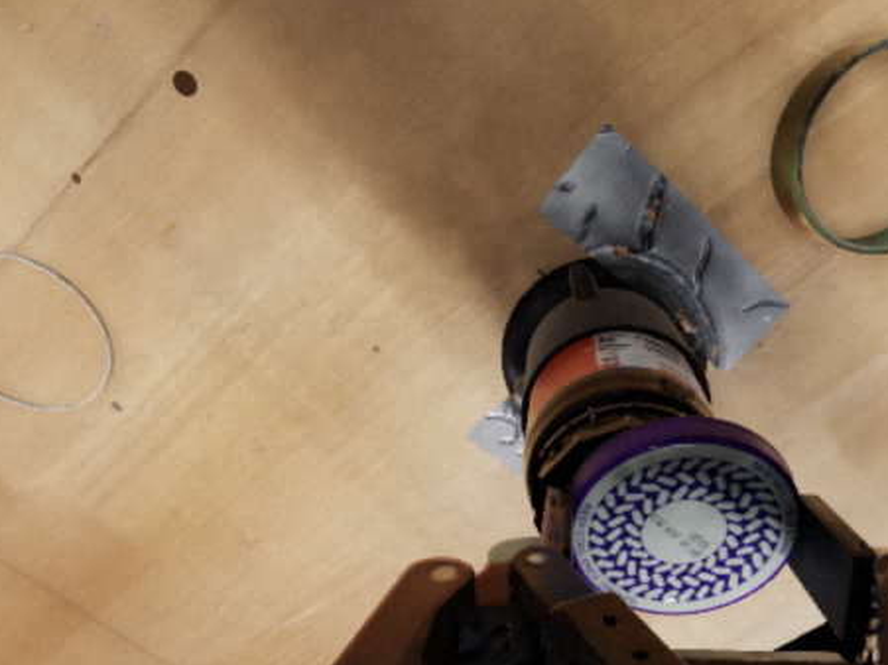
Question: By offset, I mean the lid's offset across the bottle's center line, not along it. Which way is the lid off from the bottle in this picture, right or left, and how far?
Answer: Right, 13.4 mm
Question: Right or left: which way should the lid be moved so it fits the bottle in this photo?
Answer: left
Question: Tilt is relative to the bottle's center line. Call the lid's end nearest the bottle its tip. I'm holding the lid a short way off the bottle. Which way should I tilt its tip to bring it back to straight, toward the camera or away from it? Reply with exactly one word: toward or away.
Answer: away
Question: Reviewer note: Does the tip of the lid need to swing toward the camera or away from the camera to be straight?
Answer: The tip needs to swing 5° away from the camera.
